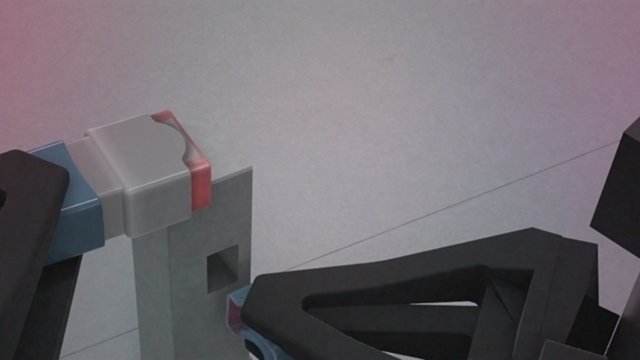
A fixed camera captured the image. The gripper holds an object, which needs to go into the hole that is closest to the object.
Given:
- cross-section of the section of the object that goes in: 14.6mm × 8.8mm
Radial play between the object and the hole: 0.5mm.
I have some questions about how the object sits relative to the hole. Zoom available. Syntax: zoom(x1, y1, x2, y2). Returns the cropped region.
zoom(130, 150, 340, 360)
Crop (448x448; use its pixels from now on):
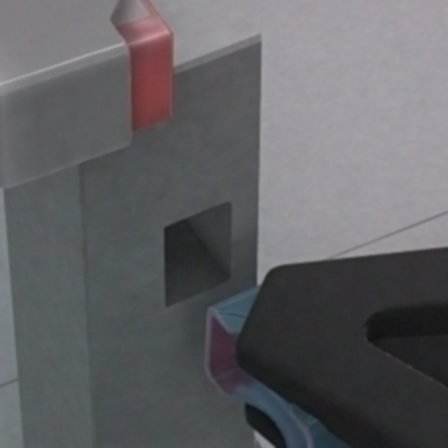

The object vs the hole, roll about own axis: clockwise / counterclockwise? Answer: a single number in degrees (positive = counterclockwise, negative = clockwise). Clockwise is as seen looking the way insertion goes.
0

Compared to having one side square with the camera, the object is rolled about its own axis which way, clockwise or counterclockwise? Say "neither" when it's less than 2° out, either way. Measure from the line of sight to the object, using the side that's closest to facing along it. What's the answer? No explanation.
clockwise

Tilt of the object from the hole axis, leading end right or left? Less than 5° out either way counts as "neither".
neither

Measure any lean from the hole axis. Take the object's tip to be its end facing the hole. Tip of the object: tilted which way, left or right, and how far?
2° to the left

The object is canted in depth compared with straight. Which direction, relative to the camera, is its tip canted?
Toward the camera

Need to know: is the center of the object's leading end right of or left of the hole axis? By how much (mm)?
left, 1.6 mm

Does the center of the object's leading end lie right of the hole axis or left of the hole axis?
left

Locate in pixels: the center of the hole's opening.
(198, 254)

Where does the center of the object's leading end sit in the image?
(233, 323)

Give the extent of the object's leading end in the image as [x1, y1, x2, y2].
[203, 273, 265, 372]

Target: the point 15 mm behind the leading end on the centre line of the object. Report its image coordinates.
(301, 405)

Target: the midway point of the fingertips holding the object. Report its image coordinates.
(256, 343)

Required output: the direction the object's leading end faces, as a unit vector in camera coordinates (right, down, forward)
[-0.59, -0.63, 0.51]

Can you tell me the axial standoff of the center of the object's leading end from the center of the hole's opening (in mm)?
11.4 mm

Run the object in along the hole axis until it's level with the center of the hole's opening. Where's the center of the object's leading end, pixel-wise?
(190, 263)

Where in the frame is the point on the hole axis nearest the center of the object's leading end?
(242, 313)
